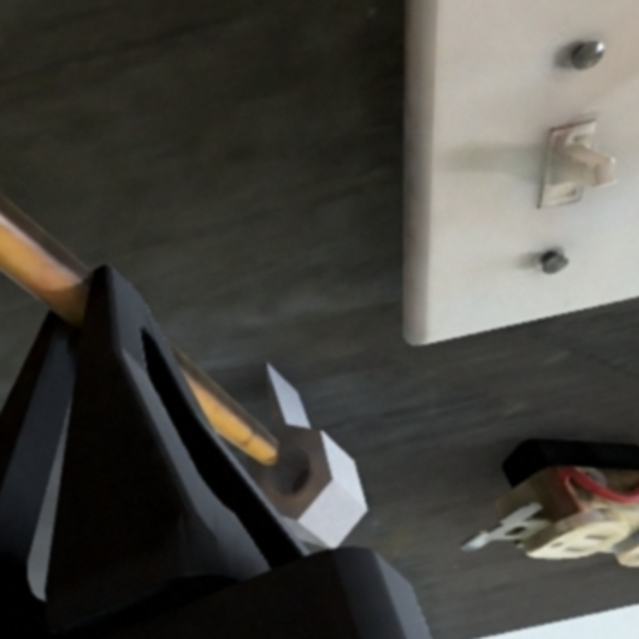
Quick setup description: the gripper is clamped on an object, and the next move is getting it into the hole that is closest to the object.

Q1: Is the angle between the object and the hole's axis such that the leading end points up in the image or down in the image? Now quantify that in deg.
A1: Up, 1°

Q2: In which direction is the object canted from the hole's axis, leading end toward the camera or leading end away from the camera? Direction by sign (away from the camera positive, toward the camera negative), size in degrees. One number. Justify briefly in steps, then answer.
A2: If it were straight, the object would be seen about 36° from end-on
It's seen about 29° from end-on
Its rear end leans 36 - 29 = 7° toward the camera, so its leading end points away from the camera
Answer: 7

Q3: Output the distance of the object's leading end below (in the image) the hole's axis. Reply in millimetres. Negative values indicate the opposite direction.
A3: -0.4

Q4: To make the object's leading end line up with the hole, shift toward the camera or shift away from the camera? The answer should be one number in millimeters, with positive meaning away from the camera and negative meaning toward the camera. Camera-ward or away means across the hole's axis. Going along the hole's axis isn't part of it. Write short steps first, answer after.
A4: Leading end at [271, 453], hole at [287, 468]
Gap along the axis ≈ 1.9 mm
Pushed straight in, it lands at [274, 456]
Its miss has a component of 18.1 px away from the camera
Scale that way ≈ 3.09 px/mm
Offset = 18.1 / 3.09 = 5.9 mm
Answer: -5.9

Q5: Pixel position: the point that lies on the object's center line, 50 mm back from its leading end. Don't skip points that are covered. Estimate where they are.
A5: [190, 387]

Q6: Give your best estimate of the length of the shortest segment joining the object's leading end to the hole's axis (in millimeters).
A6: 5.9 mm
